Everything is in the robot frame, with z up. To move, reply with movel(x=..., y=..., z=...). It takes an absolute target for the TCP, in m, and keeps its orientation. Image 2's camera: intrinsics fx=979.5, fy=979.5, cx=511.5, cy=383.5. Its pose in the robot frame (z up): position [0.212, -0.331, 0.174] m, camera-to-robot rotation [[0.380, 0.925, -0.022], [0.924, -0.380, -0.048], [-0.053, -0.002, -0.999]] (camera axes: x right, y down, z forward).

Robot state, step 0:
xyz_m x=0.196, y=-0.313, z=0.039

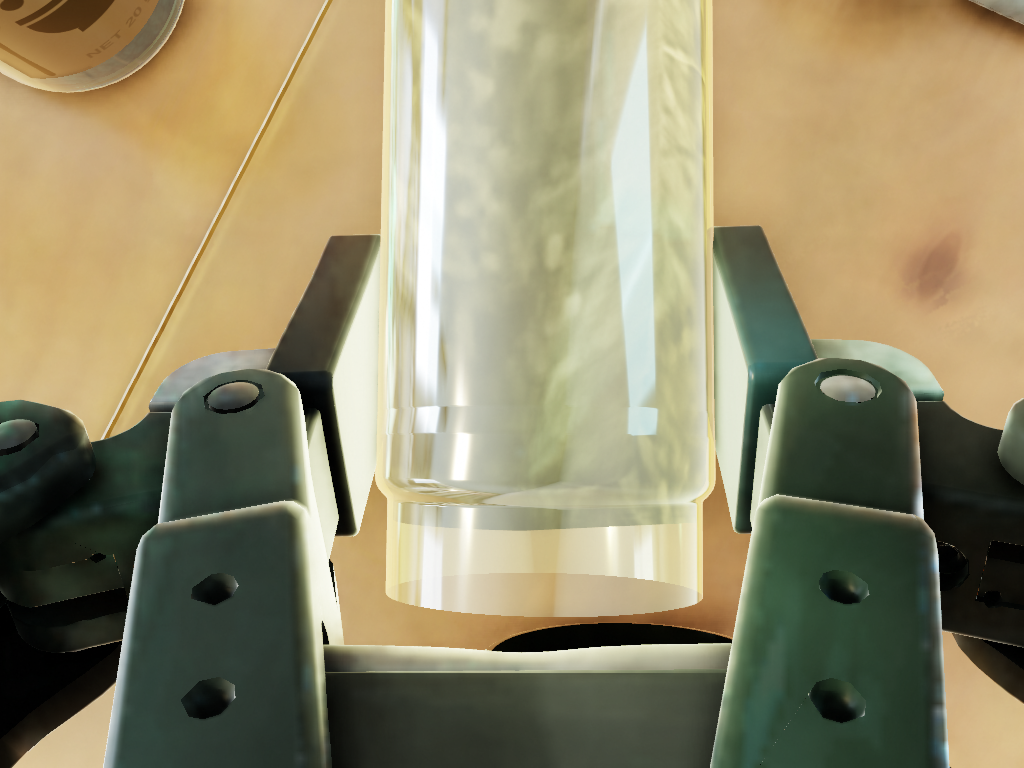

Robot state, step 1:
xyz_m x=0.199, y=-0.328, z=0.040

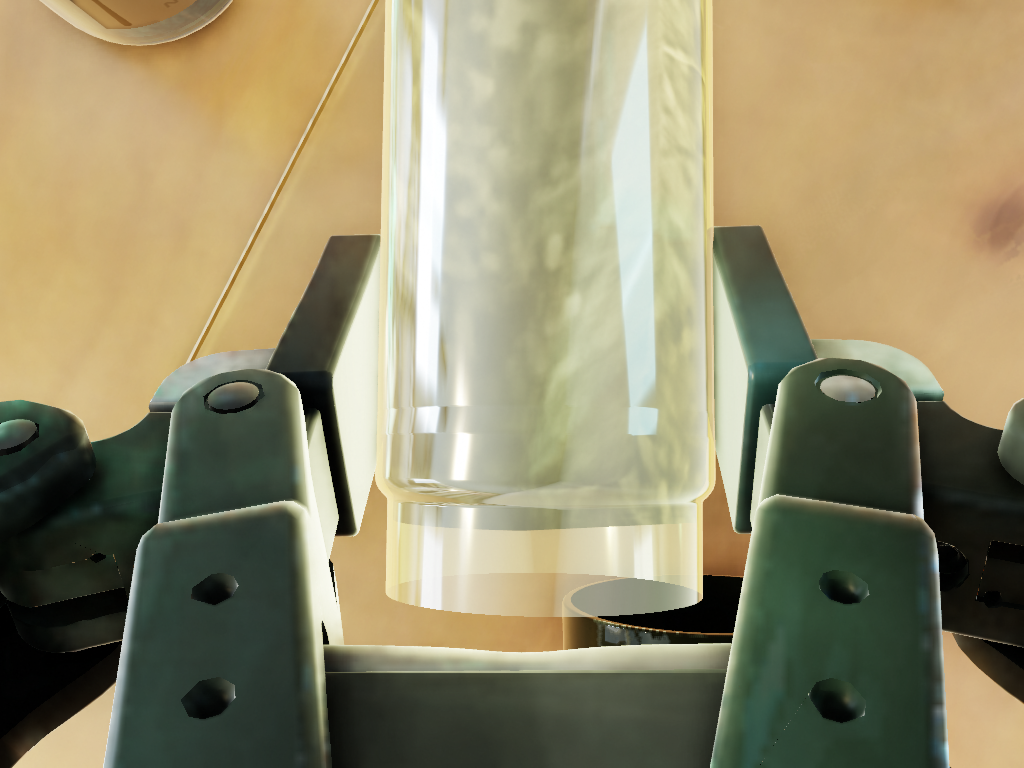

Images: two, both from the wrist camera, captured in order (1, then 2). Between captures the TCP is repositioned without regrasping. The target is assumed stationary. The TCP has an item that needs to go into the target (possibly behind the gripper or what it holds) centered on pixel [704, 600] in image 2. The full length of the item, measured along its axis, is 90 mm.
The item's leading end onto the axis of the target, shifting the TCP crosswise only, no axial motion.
movel(x=0.208, y=-0.306, z=0.012)
